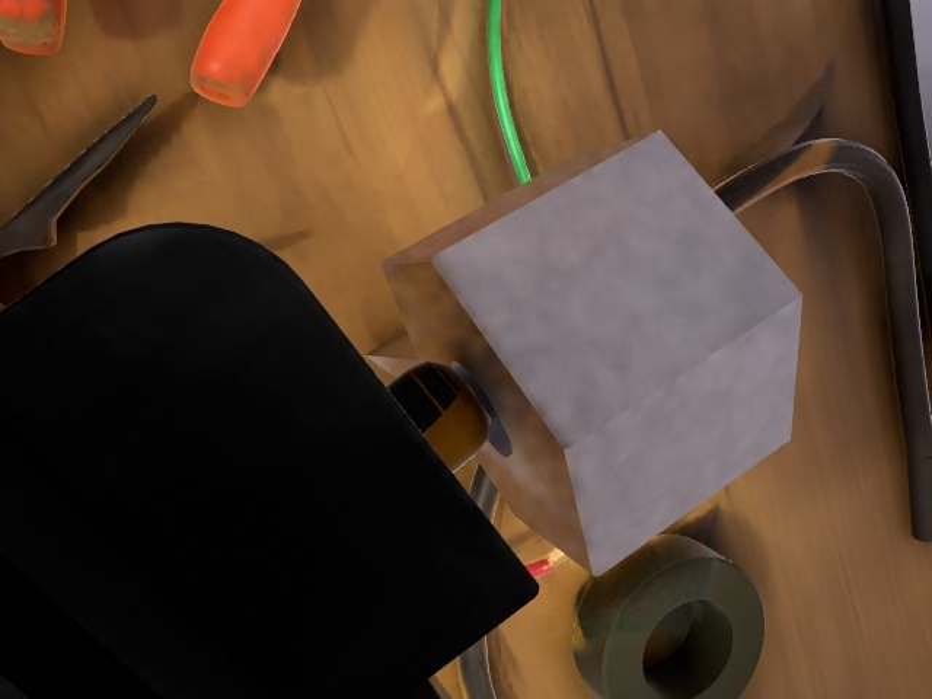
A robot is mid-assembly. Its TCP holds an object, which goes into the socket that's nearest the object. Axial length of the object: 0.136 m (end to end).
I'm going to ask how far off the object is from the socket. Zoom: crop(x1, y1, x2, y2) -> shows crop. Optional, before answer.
crop(320, 200, 590, 470)
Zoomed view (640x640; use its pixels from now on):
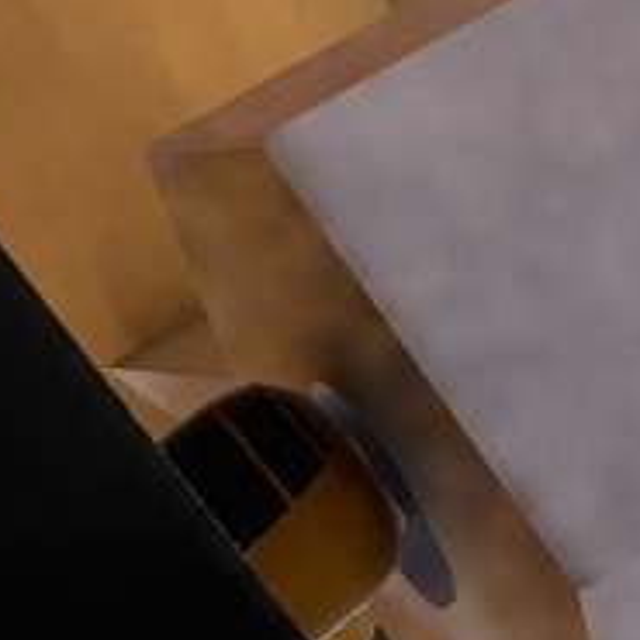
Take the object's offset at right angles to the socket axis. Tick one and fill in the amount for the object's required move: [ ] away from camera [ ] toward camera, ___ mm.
Away from camera, 5 mm
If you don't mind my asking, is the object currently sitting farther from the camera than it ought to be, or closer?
closer
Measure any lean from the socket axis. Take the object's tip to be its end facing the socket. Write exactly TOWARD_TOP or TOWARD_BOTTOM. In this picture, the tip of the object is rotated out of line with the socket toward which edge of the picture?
TOWARD_TOP
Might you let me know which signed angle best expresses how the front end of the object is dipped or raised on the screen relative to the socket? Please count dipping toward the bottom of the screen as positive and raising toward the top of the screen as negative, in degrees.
-6.9°
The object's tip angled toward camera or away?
toward
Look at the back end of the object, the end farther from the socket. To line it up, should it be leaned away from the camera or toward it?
Toward it
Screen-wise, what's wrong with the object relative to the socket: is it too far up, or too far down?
It's too far up on the screen.
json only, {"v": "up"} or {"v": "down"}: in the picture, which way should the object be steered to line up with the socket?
{"v": "down"}
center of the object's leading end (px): [359, 448]
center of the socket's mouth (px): [379, 497]
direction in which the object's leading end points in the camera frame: [0.78, -0.61, 0.11]
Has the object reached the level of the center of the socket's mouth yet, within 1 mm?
yes
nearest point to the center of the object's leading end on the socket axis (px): [372, 501]
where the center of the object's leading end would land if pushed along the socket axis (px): [367, 444]
